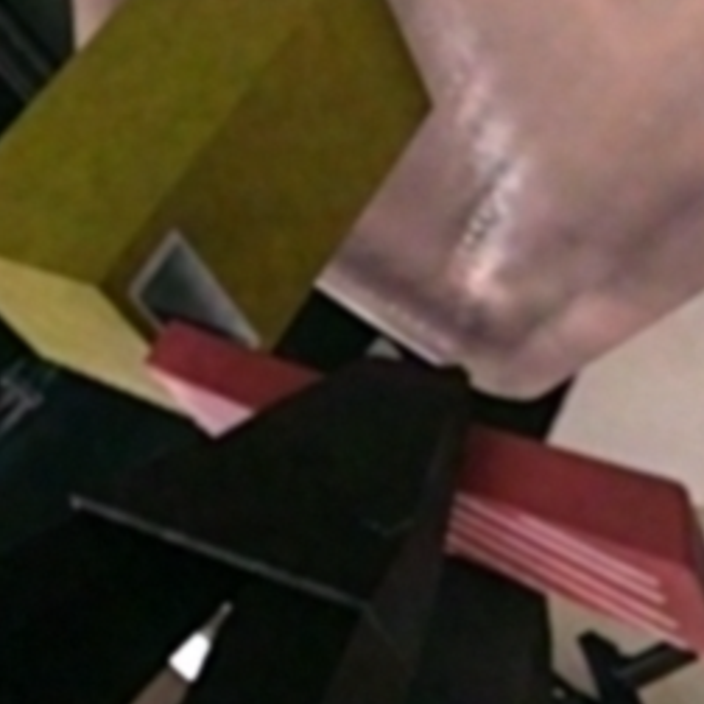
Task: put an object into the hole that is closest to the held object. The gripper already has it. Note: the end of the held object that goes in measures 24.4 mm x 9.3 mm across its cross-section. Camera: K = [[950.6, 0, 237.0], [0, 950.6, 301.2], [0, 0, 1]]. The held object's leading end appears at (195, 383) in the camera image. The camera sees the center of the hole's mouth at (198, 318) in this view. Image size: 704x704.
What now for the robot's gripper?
Move the object 10.0 mm toward the top of the picture and 4.6 mm further from the camera. Then guide it straight in.
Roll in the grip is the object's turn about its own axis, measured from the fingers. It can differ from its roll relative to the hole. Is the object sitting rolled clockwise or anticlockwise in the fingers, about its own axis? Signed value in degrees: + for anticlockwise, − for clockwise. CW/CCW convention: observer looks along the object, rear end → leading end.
6.9
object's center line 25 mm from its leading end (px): (315, 429)
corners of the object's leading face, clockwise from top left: (170, 316), (247, 401), (219, 444), (137, 362)
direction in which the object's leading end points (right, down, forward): [-0.69, -0.20, 0.69]
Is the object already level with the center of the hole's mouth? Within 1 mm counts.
no
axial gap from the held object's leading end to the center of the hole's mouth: 8.7 mm
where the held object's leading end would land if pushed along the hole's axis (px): (160, 369)
